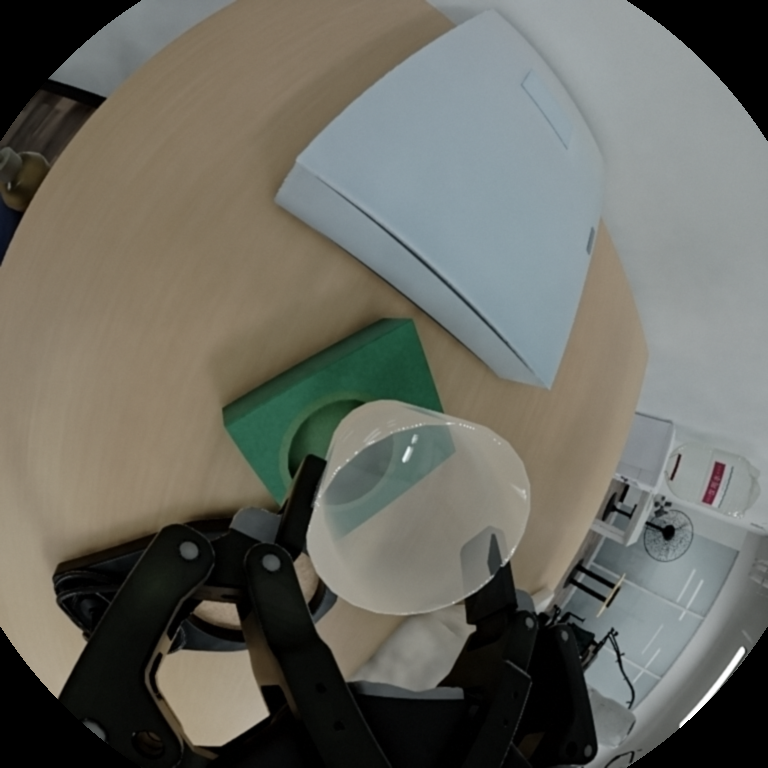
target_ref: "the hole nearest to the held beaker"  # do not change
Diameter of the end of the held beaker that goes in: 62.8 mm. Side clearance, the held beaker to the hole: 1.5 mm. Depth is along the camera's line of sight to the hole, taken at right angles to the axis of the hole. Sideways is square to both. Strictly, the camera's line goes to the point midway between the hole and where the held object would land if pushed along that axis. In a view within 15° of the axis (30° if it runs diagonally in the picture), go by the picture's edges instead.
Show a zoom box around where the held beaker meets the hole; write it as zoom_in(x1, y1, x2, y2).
zoom_in(230, 290, 580, 640)
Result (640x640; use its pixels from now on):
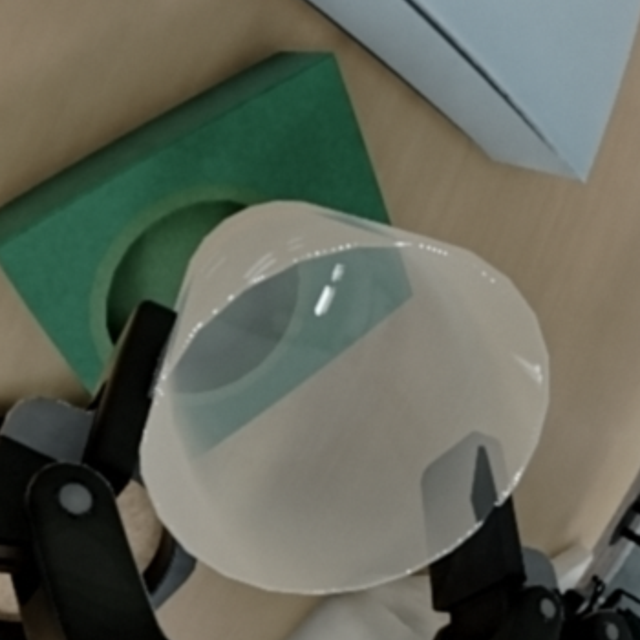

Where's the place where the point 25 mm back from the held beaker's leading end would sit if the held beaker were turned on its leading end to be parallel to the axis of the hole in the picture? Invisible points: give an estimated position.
[332, 335]

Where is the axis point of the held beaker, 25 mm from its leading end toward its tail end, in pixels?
[299, 331]

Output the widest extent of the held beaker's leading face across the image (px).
201

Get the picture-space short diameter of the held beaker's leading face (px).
187

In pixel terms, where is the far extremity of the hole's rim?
[272, 351]

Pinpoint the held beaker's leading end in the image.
[283, 300]

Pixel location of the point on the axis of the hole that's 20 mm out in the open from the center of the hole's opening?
[237, 329]

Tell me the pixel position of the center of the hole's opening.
[208, 302]

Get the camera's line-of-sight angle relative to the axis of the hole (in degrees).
33

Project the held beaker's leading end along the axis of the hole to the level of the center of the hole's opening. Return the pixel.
[255, 280]

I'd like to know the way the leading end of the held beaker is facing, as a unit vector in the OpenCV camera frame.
[-0.17, -0.10, 0.98]

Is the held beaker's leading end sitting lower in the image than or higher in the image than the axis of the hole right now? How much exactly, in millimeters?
15 mm higher

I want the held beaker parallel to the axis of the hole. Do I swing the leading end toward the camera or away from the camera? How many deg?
19° toward

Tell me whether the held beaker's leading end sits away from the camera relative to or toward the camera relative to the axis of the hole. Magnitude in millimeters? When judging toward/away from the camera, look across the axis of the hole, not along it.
8 mm away

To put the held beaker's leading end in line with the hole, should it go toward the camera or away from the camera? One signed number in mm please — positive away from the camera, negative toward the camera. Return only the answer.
-8
